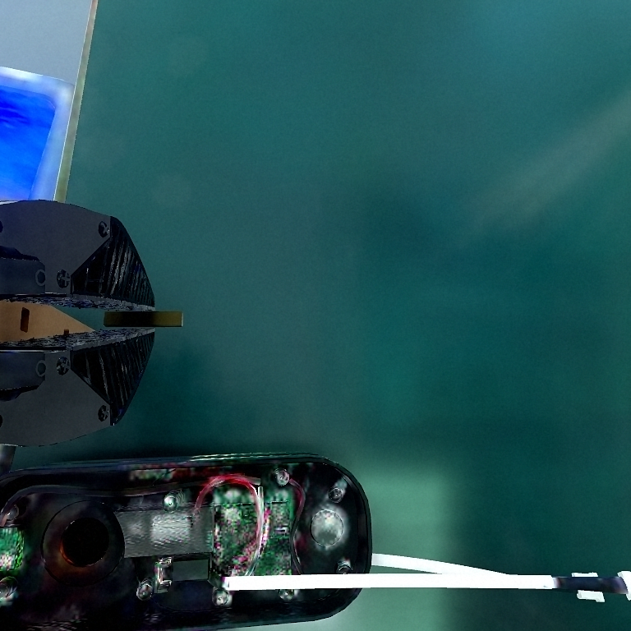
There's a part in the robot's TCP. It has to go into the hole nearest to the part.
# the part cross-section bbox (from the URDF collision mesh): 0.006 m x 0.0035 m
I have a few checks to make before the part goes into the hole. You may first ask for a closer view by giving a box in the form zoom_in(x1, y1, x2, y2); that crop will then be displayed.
zoom_in(0, 190, 230, 420)
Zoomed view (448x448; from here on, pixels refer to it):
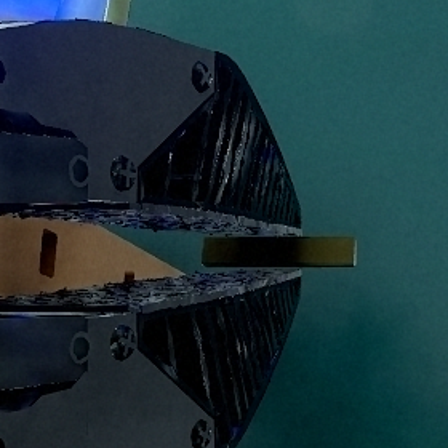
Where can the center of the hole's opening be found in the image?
(48, 253)
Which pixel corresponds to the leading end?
(204, 252)
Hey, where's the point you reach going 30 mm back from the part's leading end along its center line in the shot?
(355, 252)
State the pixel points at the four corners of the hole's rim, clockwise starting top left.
(43, 227), (57, 234), (53, 278), (38, 273)
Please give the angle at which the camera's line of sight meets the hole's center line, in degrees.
67 degrees
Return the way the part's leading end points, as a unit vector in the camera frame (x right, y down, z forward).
[-0.99, 0.00, -0.14]
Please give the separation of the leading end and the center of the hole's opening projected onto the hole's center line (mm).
28 mm
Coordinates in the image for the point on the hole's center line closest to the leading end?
(199, 253)
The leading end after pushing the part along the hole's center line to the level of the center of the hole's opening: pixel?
(55, 251)
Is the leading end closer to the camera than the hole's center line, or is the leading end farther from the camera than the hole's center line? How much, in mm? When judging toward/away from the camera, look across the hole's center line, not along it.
farther, 3 mm
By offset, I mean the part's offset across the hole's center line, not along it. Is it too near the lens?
No
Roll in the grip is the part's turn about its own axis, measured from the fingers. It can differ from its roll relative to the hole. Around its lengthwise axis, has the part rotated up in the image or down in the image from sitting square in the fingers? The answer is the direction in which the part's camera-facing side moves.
up
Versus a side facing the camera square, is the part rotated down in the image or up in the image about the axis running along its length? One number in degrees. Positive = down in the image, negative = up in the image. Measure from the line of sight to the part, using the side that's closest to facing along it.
-11
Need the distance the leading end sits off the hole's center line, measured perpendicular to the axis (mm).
3 mm
